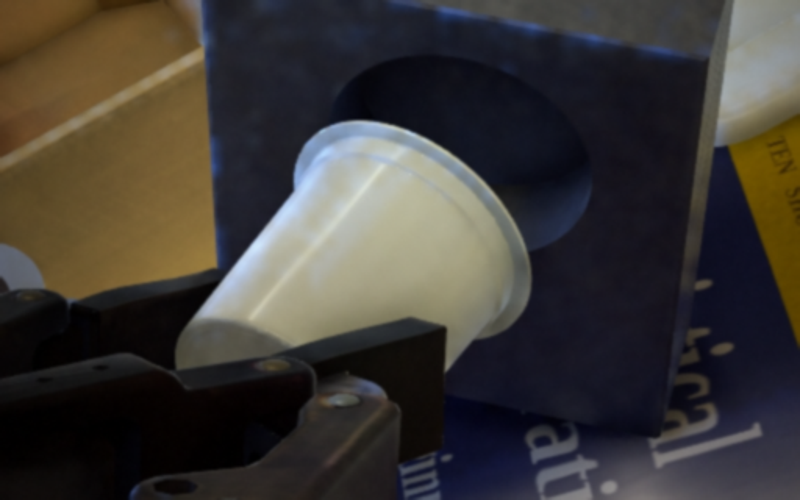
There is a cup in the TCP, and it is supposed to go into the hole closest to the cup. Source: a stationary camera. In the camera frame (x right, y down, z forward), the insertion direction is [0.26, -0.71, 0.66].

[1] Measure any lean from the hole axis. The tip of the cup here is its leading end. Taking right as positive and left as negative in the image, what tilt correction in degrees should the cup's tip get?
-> -15°

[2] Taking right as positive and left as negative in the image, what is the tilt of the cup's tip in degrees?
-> 15°

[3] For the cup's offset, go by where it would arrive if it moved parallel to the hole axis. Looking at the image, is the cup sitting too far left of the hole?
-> Yes

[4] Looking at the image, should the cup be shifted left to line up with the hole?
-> No

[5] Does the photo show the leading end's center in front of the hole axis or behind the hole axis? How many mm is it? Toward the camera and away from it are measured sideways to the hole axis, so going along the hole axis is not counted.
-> 2.2 mm in front

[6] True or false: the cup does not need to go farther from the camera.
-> False
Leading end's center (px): (411, 231)
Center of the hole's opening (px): (458, 159)
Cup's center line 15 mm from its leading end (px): (367, 285)
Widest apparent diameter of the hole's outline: 273 px
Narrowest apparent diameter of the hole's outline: 189 px
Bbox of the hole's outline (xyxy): [327, 54, 591, 256]
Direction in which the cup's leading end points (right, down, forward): [0.51, -0.62, 0.59]
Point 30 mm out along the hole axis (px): (415, 278)
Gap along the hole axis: 22.1 mm
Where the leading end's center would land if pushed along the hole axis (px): (443, 144)
